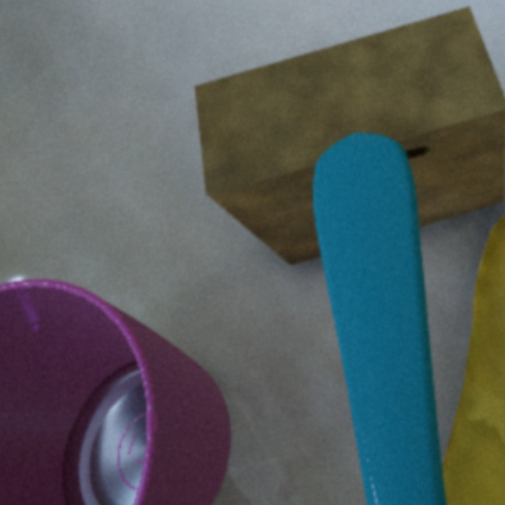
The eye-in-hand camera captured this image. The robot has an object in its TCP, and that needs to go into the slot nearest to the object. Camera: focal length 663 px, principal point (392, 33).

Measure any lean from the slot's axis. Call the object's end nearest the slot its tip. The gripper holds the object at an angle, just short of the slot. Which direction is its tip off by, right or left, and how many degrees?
Right, 4 degrees
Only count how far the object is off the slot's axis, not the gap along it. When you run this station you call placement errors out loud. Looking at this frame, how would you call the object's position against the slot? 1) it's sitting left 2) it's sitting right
1
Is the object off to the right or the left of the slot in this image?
The left
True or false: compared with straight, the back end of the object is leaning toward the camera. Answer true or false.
true
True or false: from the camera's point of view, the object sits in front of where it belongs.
True
